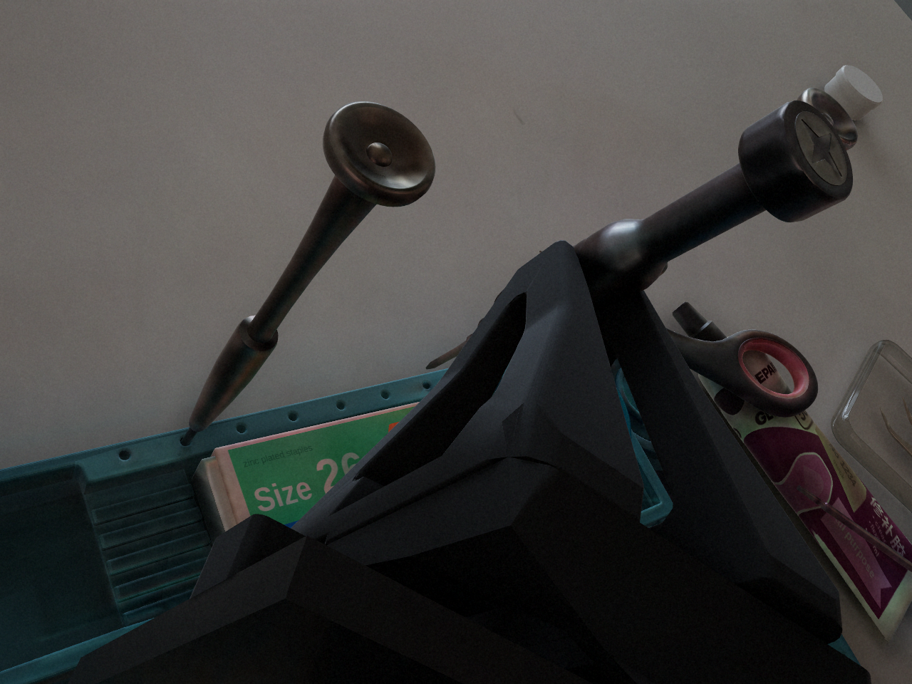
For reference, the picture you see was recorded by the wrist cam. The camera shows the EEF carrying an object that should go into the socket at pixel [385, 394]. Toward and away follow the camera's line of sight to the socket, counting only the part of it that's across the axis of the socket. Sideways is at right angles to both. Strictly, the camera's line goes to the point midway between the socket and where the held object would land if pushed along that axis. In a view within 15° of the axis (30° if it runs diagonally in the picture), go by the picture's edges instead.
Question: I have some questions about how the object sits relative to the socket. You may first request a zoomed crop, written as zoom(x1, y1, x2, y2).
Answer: zoom(320, 320, 480, 480)
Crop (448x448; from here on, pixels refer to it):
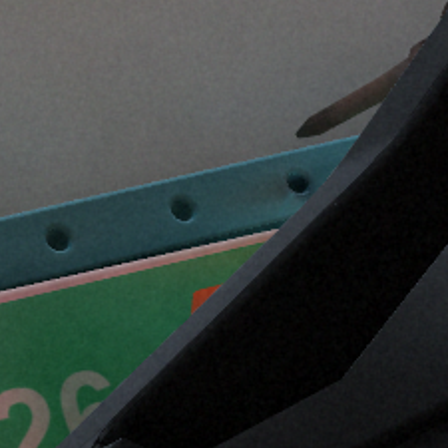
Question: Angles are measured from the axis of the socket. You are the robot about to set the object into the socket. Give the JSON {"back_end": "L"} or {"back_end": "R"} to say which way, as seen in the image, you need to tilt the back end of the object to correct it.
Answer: {"back_end": "L"}
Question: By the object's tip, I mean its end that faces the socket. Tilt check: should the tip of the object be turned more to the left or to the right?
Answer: right
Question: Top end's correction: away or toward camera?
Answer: away
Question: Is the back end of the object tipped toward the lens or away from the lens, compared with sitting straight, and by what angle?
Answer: Toward the lens, 4°
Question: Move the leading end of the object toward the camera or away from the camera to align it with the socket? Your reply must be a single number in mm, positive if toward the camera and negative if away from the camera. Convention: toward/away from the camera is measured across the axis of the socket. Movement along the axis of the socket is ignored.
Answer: -7
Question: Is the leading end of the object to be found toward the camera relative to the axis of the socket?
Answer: yes
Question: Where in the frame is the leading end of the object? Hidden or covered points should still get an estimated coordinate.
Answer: (298, 135)
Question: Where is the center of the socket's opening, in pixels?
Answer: (182, 209)
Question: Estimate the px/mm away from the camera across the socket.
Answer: 7.6
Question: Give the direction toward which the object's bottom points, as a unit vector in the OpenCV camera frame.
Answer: [-0.56, 0.32, 0.76]
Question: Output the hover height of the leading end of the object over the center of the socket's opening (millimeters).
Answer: 31 mm
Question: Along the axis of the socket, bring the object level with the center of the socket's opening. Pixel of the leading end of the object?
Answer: (178, 278)
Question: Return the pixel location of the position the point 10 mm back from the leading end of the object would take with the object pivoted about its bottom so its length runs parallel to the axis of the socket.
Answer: (342, 81)
